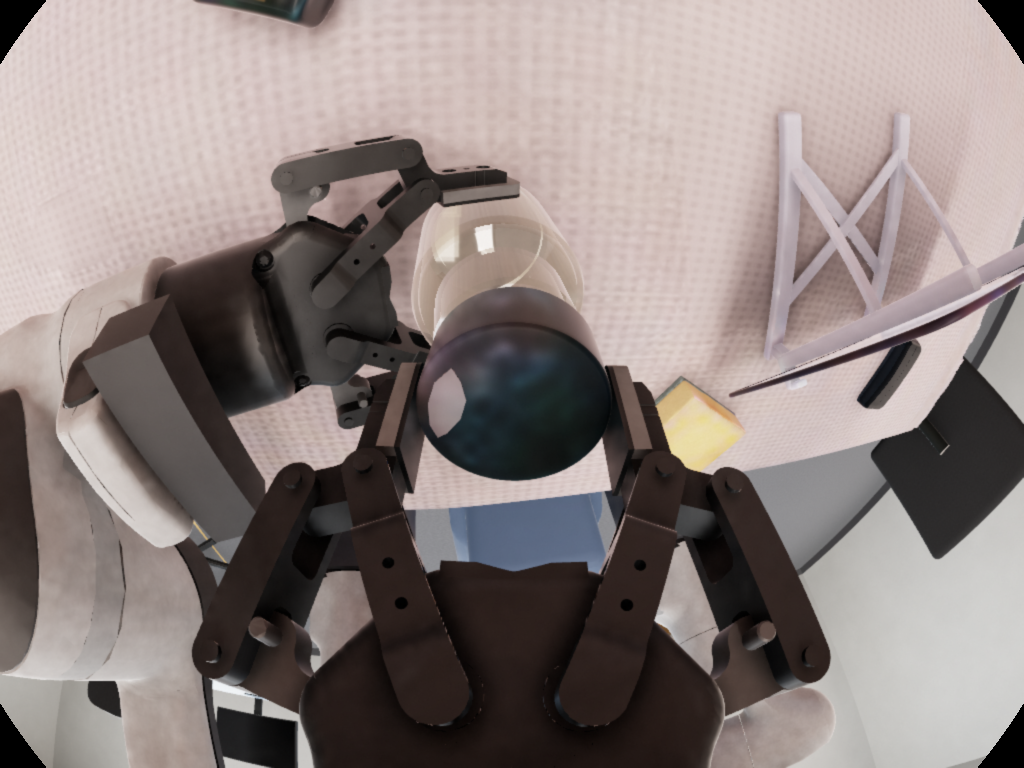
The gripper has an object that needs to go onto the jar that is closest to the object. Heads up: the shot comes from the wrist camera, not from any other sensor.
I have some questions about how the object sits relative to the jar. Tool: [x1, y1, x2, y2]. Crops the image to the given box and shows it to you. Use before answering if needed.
[330, 160, 650, 480]
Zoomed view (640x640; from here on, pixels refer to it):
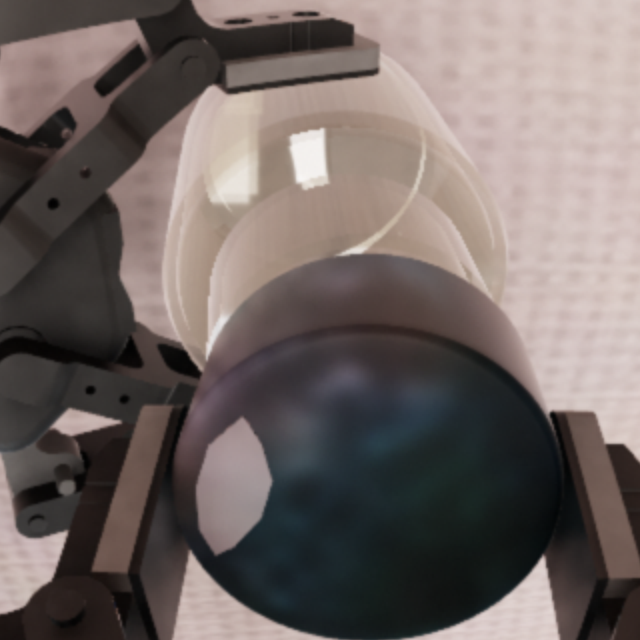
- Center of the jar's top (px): x=358, y=370
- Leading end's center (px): x=368, y=411
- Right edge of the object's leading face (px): x=535, y=385
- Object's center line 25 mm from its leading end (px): x=367, y=497
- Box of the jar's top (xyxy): [206, 232, 505, 482]
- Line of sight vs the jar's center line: 36 degrees
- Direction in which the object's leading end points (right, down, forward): [0.01, -0.56, 0.83]
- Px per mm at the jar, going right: 5.5
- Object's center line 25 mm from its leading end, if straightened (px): x=390, y=510
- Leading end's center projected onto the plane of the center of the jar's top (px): x=362, y=383

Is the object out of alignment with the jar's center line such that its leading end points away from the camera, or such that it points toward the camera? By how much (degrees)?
Away, 8 degrees

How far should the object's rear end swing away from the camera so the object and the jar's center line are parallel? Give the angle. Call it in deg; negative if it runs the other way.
8

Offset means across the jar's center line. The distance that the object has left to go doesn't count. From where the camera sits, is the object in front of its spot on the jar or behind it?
behind
